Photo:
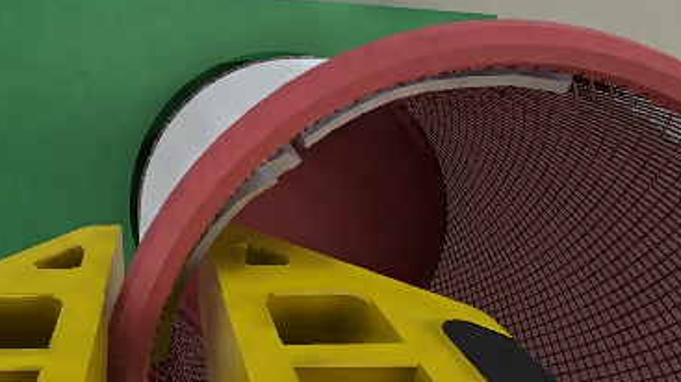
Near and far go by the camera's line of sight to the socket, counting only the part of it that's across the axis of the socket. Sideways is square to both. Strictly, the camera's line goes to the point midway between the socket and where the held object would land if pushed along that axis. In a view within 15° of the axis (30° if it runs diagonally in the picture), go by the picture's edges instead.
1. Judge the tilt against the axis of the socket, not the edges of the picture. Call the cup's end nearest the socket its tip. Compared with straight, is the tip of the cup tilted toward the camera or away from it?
The tip is tilted 2° away from the camera.

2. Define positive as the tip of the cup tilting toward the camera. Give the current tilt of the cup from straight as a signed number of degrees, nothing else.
-2

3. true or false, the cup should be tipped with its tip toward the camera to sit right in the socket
true

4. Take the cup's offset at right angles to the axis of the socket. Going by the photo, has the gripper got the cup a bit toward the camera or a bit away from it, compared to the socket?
A bit toward the camera, 1 mm.

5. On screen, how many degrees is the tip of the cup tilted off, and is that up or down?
8°, up
